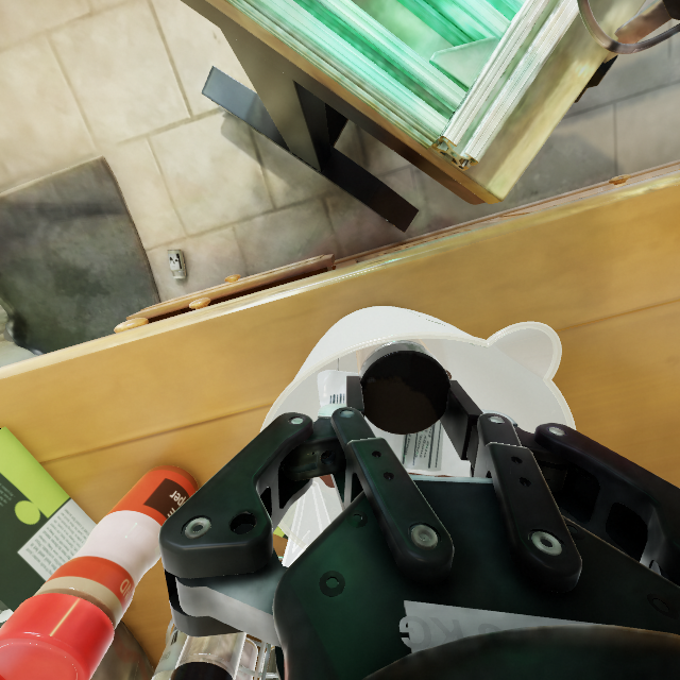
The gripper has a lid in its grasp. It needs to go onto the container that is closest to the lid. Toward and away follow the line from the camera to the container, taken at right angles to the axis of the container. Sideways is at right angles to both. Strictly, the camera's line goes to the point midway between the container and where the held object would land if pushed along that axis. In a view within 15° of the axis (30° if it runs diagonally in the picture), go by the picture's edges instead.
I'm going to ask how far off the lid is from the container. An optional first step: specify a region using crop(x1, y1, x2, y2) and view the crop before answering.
crop(290, 320, 460, 490)
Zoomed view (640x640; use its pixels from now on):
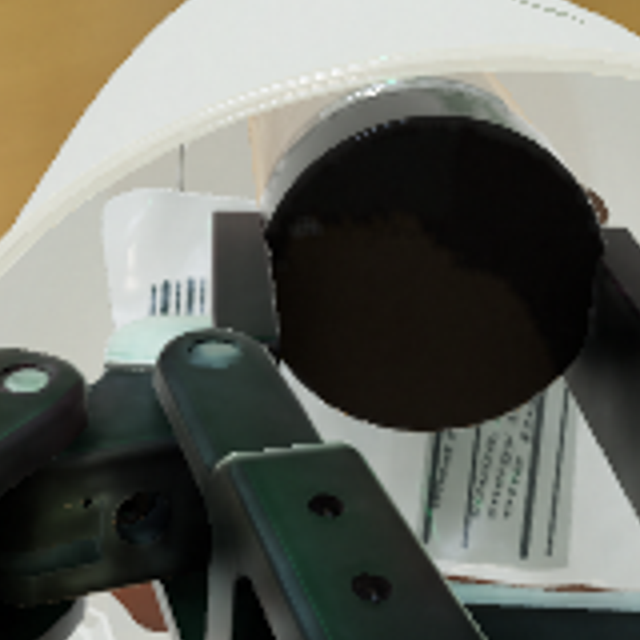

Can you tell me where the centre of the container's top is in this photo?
(414, 226)

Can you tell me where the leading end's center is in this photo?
(416, 242)

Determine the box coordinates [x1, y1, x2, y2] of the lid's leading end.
[254, 88, 581, 386]

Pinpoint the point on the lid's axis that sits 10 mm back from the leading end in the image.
(428, 274)

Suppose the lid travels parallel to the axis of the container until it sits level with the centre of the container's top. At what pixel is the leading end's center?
(411, 230)

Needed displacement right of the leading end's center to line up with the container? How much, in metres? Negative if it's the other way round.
0.001

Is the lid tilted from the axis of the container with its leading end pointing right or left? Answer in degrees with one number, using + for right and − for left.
0

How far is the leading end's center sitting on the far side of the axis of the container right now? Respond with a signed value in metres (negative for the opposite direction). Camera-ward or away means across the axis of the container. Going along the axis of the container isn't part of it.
0.000

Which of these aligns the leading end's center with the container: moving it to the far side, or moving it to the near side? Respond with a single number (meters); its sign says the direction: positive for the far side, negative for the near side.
0.000
